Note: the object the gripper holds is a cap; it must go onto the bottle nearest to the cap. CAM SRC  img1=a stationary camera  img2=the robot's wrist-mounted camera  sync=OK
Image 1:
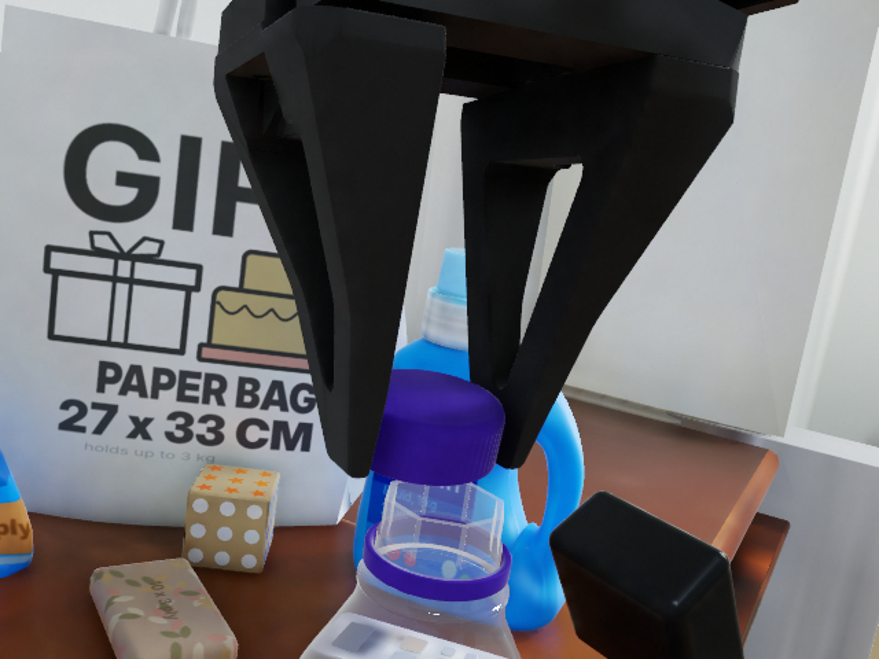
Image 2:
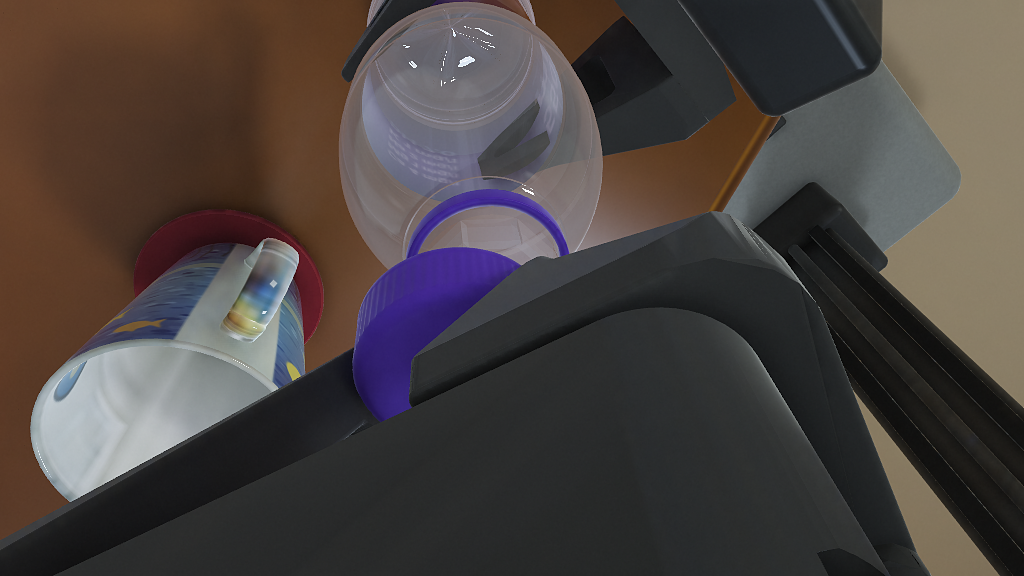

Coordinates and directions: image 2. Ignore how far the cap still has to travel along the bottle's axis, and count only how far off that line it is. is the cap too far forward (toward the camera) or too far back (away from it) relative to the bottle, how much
too far forward, 1.8 mm
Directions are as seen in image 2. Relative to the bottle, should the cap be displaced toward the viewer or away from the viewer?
Away from the viewer
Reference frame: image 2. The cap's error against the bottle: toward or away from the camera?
Toward
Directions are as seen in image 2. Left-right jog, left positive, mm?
-6.3 mm
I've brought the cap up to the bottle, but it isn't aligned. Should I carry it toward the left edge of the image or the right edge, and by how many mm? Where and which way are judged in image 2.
The right edge, 6.3 mm
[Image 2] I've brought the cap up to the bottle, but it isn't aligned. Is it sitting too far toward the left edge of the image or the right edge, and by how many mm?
The left edge, 6.3 mm
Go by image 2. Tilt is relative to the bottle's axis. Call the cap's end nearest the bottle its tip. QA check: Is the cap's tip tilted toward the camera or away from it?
The tip is tilted 6.6° toward the camera.
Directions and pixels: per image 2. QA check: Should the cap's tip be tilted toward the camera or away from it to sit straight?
The tip should be tilted 6.6° away from the camera.
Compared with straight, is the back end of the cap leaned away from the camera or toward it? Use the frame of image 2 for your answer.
Away from the camera
